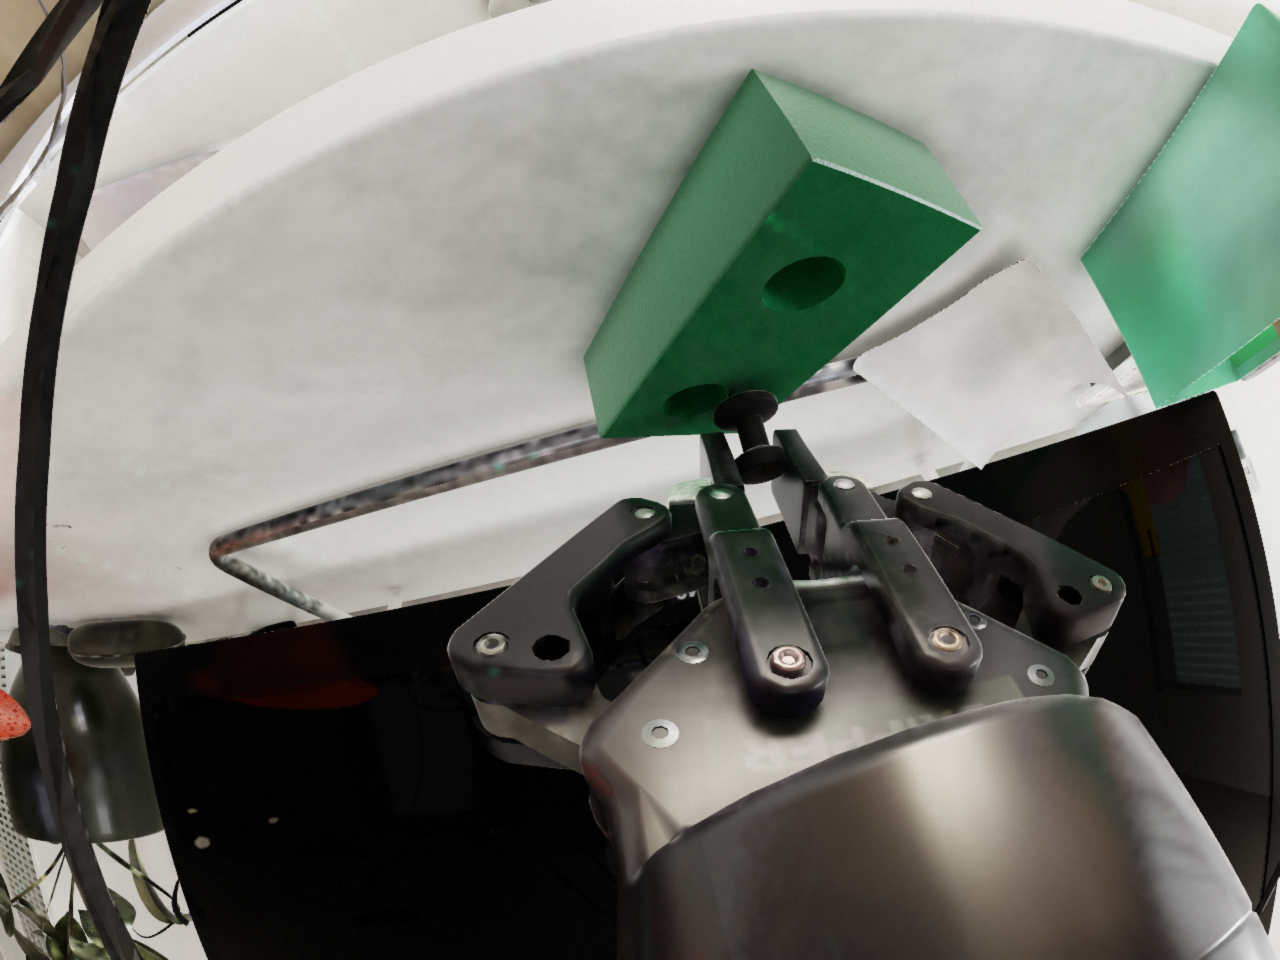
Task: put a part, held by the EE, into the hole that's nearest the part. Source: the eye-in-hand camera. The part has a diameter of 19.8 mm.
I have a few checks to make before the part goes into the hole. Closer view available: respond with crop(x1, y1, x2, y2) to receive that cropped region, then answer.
crop(590, 280, 850, 540)
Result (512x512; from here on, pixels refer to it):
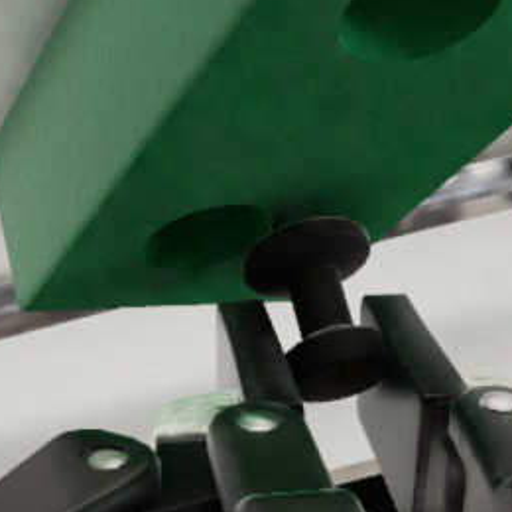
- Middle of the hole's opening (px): x=207, y=238
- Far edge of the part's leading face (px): x=309, y=277
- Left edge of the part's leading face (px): x=240, y=267
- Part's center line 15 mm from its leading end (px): x=329, y=338
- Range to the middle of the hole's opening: 16.8 cm
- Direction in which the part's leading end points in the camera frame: [-0.18, -0.91, 0.37]
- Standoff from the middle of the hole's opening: 4.9 mm
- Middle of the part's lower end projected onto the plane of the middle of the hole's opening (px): x=294, y=221
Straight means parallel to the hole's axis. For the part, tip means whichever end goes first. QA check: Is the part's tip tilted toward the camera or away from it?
The tip is tilted 4.2° away from the camera.
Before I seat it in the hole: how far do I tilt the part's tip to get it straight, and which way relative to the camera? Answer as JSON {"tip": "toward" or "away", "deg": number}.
{"tip": "toward", "deg": 4.2}
